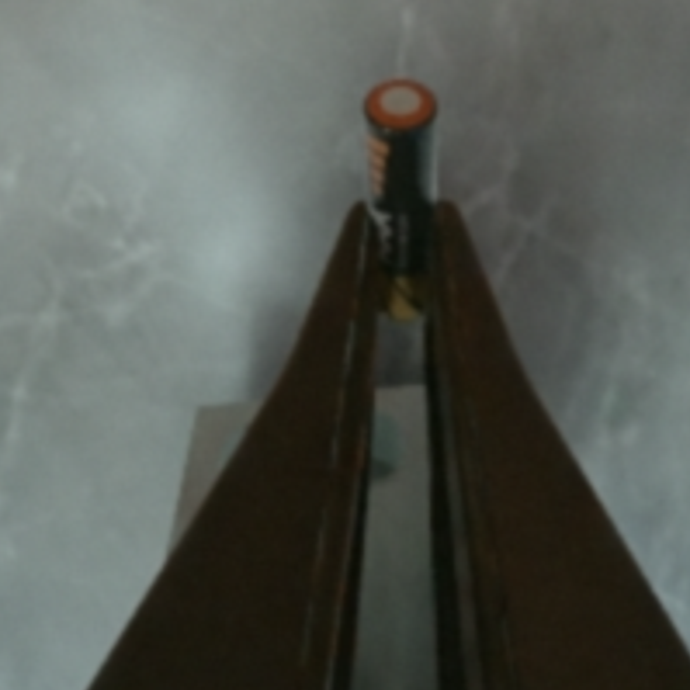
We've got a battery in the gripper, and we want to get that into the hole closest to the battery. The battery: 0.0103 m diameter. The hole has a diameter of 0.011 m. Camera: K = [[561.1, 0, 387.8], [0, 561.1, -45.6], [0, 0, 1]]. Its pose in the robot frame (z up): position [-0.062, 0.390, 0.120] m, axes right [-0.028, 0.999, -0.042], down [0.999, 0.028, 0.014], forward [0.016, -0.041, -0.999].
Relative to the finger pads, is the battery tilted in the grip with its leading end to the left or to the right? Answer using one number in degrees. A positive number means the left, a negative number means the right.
0
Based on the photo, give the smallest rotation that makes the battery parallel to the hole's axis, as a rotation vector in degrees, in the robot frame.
[0, -11, -1]
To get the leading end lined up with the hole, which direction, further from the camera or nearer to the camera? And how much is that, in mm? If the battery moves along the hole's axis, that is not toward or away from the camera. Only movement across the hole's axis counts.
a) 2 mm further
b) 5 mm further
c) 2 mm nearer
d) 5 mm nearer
d
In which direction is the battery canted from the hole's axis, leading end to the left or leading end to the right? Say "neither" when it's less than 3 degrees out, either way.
neither
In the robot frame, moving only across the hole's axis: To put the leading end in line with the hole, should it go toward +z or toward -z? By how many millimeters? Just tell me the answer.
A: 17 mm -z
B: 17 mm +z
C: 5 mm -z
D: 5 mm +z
D
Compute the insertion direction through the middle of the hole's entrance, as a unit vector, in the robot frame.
[0.96, 0.00, -0.28]
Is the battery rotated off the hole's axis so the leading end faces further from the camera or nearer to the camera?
further
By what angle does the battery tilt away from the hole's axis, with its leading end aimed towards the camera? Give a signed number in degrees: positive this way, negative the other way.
-11
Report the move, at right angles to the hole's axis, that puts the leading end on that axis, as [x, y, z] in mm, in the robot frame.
[1.5, -4.3, 5.3]
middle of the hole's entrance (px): (373, 443)
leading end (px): (401, 298)
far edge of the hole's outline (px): (374, 410)
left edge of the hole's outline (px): (342, 442)
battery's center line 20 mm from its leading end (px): (401, 220)
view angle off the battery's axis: 31 degrees
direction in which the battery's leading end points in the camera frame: [0.01, 0.88, 0.47]
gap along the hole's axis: 27 mm
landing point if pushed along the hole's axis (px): (398, 411)
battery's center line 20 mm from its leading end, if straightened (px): (404, 201)
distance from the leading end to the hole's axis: 7 mm
